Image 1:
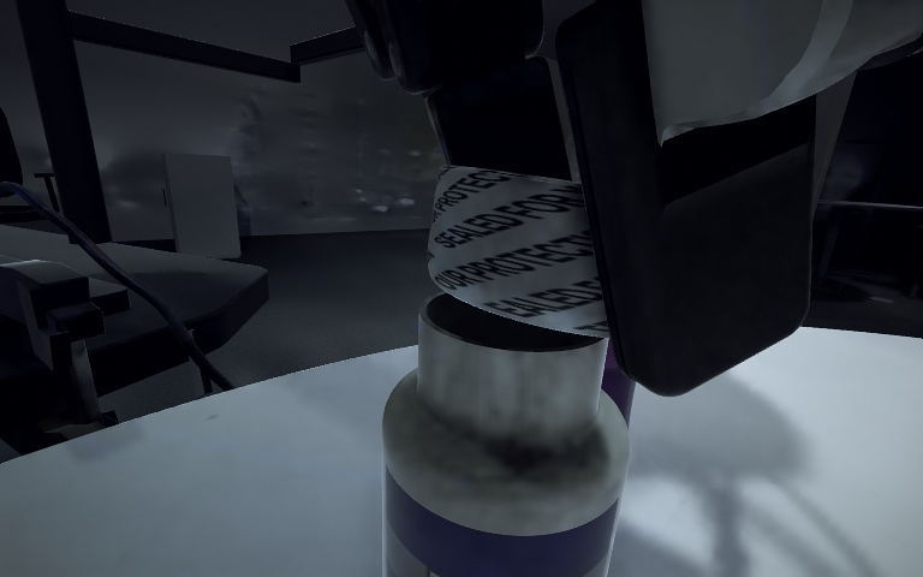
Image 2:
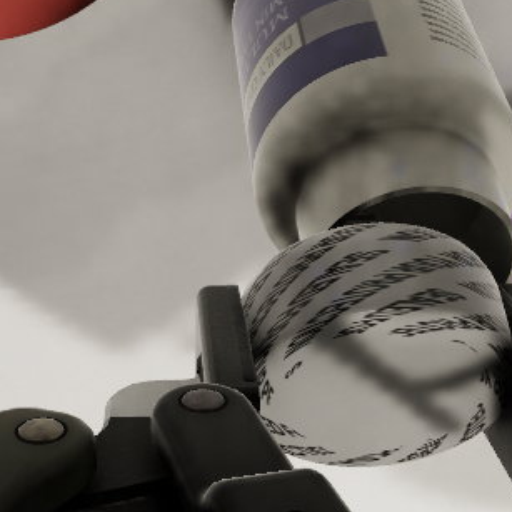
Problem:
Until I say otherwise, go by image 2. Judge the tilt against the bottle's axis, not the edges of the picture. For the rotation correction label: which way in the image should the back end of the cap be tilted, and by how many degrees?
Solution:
Right, 3°
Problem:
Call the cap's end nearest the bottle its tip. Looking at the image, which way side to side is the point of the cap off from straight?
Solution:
Right
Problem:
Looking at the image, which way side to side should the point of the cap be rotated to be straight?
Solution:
Left
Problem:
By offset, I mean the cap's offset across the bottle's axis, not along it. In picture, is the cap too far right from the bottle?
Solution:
No
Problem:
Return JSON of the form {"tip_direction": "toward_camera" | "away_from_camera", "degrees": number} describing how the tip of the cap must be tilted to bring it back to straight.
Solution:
{"tip_direction": "away_from_camera", "degrees": 5}
